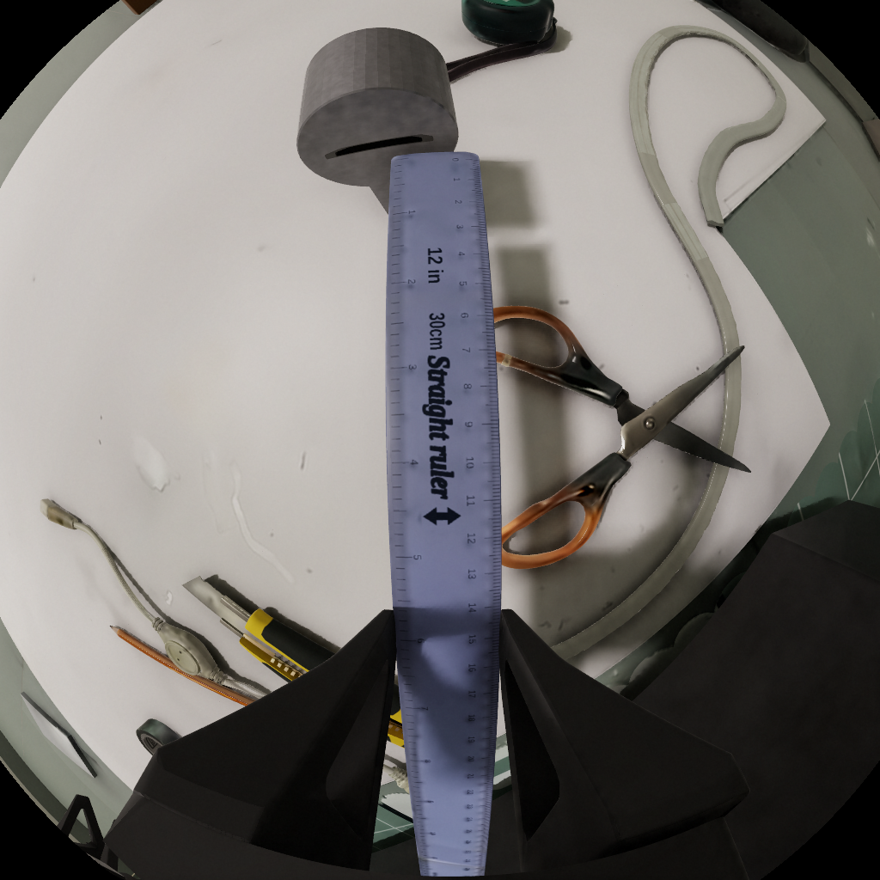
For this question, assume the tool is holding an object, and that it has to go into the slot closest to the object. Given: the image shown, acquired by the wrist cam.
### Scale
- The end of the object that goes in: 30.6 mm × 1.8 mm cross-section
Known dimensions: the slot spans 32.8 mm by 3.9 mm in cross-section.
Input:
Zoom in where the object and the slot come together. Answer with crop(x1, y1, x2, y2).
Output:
crop(250, 100, 600, 450)
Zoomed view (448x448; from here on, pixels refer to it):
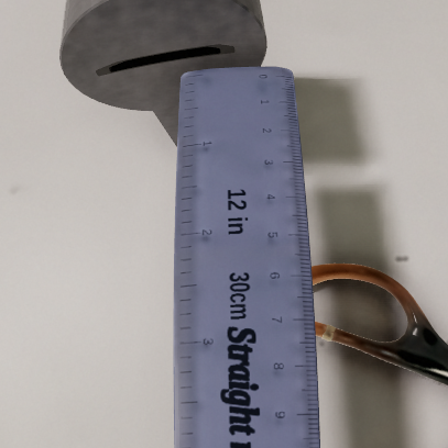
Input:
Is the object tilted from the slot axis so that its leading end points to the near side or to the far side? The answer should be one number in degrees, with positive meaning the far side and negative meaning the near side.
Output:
+6
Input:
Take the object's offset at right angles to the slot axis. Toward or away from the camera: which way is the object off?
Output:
Toward the camera
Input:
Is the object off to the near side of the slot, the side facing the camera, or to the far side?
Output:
near
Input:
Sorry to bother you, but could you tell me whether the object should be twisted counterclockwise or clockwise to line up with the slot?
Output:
Counterclockwise
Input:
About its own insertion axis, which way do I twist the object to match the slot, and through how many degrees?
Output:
Counterclockwise, through 2 degrees.
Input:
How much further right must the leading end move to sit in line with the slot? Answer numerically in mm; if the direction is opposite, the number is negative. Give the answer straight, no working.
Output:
-20.0
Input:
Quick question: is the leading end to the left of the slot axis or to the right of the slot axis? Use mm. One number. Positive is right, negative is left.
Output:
+20.0
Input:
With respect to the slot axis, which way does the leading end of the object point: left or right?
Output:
Right
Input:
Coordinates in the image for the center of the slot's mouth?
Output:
[163, 57]
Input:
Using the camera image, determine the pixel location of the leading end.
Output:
[236, 68]
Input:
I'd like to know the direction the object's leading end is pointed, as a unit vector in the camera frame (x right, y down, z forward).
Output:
[-0.03, -1.00, 0.04]
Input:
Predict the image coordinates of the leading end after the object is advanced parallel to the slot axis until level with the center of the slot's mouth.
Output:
[233, 45]
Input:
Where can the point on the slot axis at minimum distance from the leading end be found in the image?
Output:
[164, 80]
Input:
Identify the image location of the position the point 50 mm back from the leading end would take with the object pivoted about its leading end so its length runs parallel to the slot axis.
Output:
[254, 225]
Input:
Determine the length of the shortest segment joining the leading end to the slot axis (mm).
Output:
20.3 mm
